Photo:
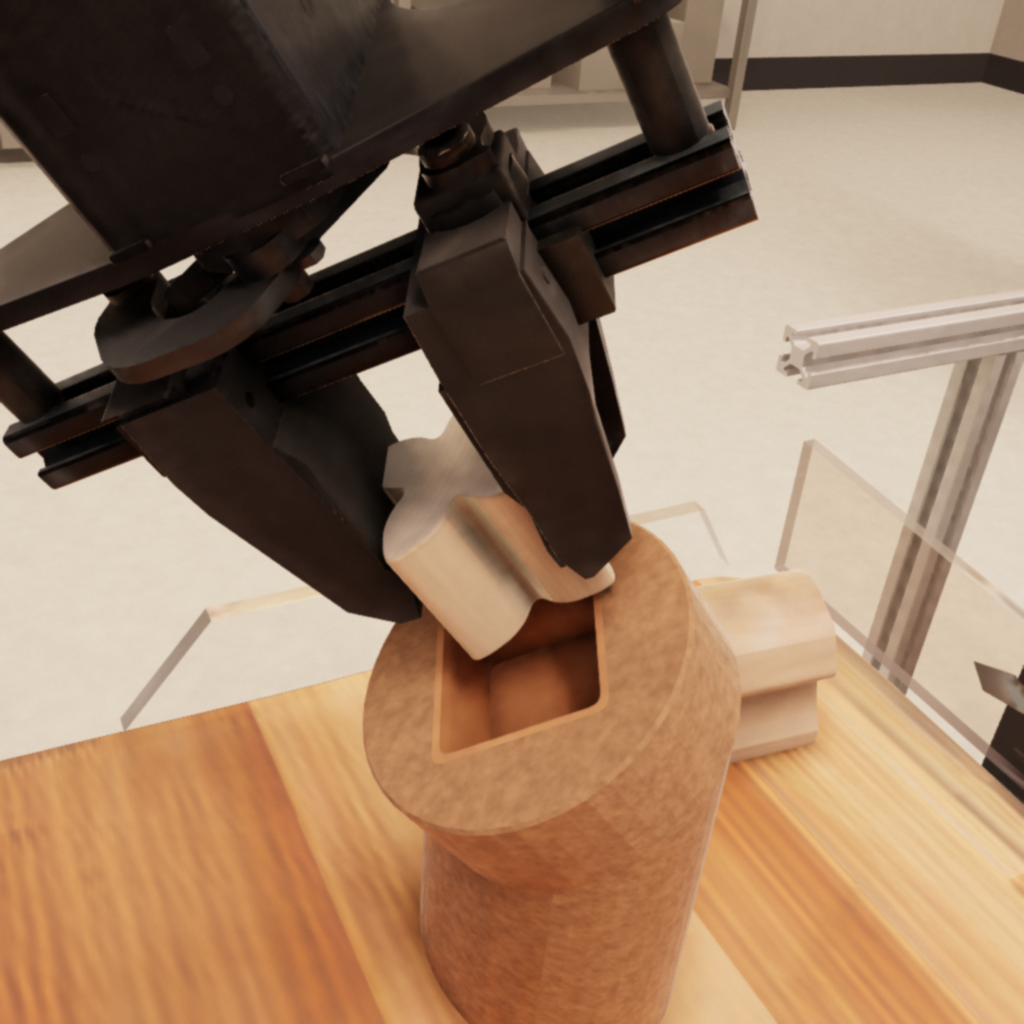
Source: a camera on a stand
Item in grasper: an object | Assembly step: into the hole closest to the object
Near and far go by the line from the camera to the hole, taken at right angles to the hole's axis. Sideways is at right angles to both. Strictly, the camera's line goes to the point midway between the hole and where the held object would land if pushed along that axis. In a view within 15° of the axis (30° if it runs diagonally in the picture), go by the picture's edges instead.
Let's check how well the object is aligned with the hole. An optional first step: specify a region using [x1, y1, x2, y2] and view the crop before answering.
[220, 290, 810, 880]
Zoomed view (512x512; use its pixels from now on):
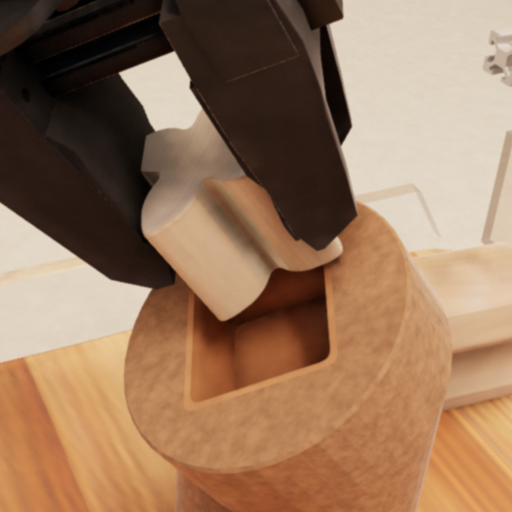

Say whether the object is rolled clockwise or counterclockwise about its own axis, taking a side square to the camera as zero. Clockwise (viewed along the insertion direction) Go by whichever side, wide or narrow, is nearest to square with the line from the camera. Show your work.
Across its leading end, its midline runs from (206, 277) to (327, 207)
Square to the camera, that would run from (210, 285) to (322, 199)
So it's rolled about 11° clockwise
=> Clockwise

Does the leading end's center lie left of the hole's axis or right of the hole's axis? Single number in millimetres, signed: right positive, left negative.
9.4

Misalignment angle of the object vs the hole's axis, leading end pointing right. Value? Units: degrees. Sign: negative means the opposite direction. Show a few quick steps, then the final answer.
Leading end at (266, 242)
20 mm back along its center line: (210, 169)
If it were straight, that would be at (208, 170)
The difference has a component of 2.2 px right
At about 6.21 px/mm, that's 2.2 / 6.21 = 0.4 mm
Its rear end leans asin(0.4 / 20) = 1° that way, so its leading end points left
=> -1

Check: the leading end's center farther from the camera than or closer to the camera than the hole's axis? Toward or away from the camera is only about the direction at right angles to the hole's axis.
Farther

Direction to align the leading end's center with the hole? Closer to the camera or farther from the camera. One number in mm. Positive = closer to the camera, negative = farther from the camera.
11.0

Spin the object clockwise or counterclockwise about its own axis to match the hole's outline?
Clockwise

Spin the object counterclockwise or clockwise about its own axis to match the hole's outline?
Clockwise

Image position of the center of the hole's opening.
(257, 318)

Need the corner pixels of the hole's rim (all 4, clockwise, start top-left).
(192, 284), (320, 236), (334, 357), (190, 405)

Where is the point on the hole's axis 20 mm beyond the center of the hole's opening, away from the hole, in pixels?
(195, 248)

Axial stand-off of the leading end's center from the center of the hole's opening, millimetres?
1.7 mm

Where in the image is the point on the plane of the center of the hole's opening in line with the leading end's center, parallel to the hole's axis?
(270, 248)

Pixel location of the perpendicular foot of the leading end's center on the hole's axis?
(252, 312)
